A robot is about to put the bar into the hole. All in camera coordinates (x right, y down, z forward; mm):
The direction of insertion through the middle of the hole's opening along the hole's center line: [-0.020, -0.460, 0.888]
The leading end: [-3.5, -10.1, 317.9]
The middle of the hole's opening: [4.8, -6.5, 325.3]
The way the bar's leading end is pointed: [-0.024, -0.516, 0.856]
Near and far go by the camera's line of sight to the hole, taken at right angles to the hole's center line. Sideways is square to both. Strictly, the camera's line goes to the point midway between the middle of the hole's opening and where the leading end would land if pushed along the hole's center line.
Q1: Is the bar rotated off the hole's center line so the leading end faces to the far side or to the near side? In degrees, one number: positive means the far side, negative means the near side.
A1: -4
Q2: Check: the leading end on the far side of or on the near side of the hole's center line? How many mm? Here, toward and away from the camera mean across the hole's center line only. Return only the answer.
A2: 7 mm to the near side
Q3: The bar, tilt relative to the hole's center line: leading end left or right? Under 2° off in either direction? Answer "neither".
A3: neither
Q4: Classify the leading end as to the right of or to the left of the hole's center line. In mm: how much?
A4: 8 mm left
